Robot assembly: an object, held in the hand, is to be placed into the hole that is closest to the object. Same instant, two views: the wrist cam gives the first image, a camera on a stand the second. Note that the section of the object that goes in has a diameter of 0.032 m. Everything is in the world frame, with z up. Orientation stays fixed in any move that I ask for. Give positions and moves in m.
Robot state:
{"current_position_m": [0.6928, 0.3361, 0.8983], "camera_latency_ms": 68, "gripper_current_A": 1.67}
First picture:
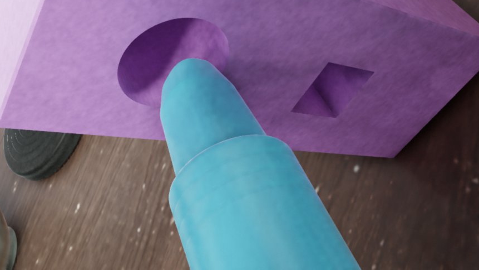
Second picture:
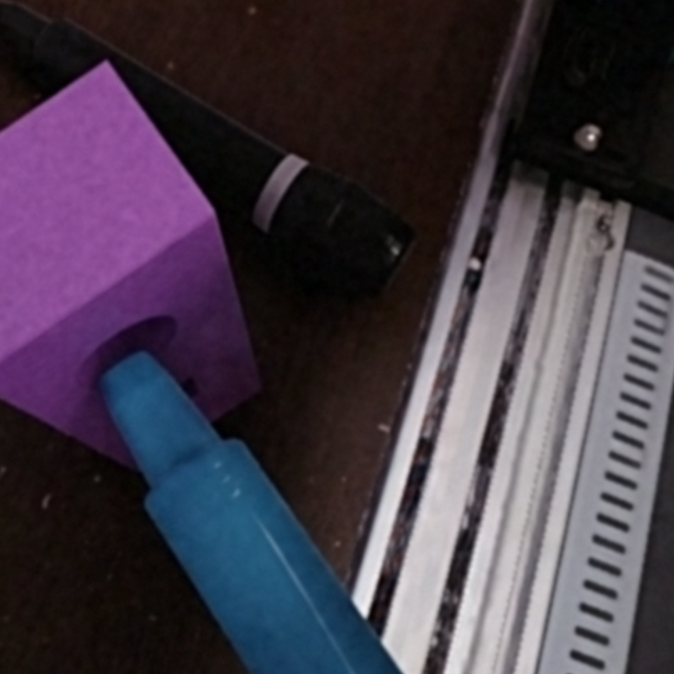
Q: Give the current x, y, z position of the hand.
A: [0.6928, 0.3361, 0.8983]
